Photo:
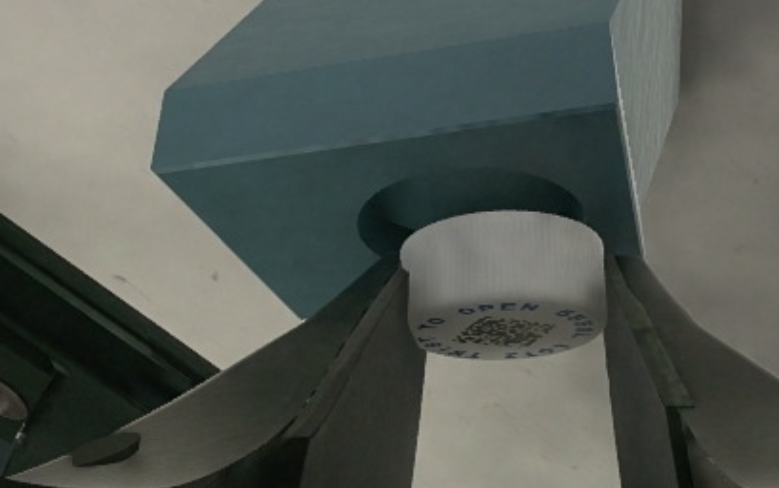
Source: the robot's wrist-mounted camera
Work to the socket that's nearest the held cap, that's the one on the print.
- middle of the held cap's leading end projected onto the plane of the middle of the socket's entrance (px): [500, 225]
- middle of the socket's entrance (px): [471, 227]
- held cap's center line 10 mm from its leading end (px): [504, 316]
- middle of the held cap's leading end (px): [501, 252]
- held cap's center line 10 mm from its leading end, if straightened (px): [504, 314]
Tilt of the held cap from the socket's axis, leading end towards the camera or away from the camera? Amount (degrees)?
towards, 4°
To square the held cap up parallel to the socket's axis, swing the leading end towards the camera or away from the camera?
away
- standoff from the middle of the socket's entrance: 4.7 mm
